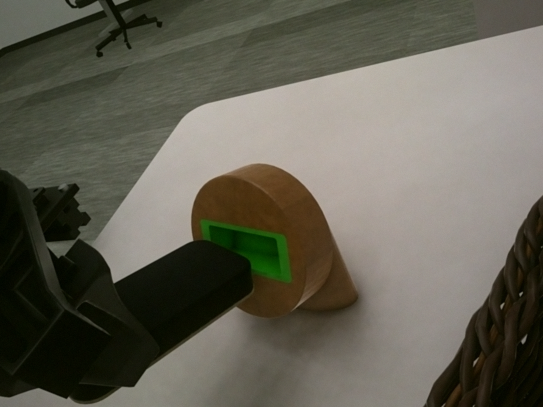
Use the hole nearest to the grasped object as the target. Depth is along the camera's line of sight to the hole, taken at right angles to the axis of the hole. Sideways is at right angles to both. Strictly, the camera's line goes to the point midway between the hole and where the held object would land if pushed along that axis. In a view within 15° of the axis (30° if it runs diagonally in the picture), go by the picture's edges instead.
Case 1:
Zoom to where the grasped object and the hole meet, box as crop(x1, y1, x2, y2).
crop(90, 150, 320, 380)
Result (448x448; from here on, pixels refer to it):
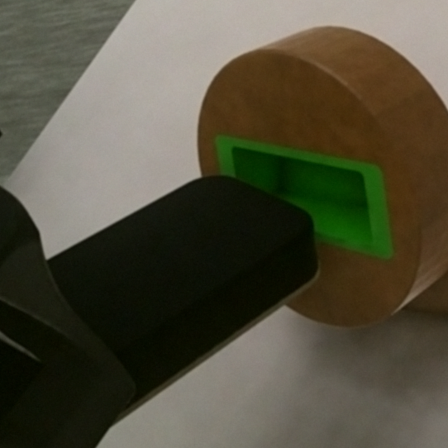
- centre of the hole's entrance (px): (298, 193)
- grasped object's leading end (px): (273, 215)
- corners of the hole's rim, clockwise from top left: (229, 145), (364, 172), (373, 246), (241, 212)
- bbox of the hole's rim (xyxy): [229, 145, 373, 246]
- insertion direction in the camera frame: [0.63, -0.32, 0.71]
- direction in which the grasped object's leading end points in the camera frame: [0.68, -0.38, 0.63]
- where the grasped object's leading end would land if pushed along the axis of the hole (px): (293, 204)
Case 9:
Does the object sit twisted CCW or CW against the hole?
It sits twisted 8° CW.
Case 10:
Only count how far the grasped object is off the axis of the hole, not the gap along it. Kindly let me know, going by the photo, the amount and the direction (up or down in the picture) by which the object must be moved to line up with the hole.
Up, 2 mm
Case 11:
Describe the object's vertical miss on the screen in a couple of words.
Too far down
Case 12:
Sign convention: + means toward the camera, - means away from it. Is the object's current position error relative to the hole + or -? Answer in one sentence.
The error is -.
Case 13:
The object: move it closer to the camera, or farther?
Closer
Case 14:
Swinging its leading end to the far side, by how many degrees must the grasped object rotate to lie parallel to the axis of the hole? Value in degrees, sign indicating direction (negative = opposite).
6
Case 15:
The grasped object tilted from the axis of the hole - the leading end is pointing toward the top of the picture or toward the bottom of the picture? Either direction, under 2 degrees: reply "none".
none
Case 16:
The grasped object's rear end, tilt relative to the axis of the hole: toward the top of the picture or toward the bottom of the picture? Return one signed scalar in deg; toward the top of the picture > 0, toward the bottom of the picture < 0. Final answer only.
-1
